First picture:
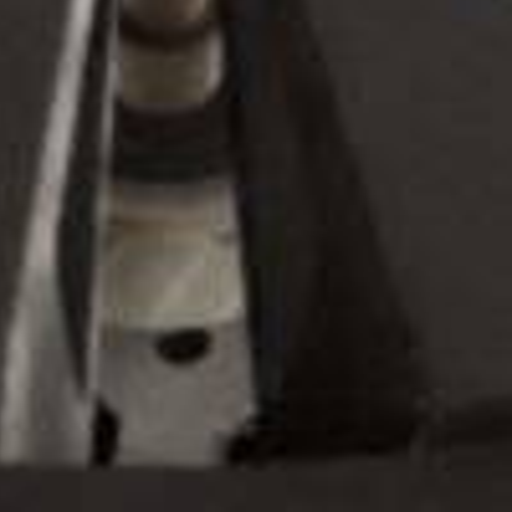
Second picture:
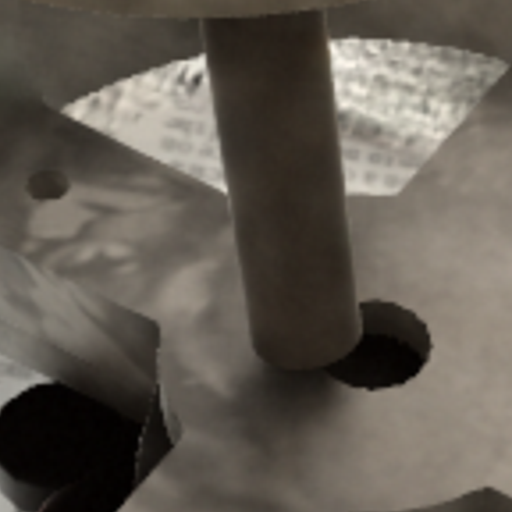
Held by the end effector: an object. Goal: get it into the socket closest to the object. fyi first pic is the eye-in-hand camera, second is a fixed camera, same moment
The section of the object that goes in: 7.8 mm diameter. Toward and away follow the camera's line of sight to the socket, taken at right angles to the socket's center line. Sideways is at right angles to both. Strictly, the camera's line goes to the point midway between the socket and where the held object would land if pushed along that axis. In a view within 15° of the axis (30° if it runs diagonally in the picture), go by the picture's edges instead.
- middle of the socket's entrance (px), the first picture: (182,340)
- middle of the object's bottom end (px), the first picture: (161,313)
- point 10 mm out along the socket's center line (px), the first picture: (172,325)
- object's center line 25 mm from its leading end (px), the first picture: (162,238)
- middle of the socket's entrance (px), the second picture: (373,344)
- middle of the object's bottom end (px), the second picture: (306,334)
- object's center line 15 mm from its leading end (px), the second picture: (283,169)
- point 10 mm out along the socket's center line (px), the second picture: (377,260)
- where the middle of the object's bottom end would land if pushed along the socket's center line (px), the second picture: (306,352)
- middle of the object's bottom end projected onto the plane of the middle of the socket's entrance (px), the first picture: (164,316)

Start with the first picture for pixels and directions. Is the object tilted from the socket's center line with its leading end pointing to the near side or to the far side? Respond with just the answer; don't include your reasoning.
near side

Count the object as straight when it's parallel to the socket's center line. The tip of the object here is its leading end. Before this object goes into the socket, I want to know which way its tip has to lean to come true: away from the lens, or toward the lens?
Away from the lens

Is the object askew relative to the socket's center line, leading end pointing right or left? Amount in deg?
13° left

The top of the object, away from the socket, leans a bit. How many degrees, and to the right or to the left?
13° to the right

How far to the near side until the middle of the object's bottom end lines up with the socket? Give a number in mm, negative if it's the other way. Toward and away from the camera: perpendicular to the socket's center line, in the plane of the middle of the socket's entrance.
+4.8

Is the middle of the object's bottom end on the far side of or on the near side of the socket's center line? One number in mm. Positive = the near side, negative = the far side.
-4.8

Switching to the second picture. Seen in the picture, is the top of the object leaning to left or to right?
left
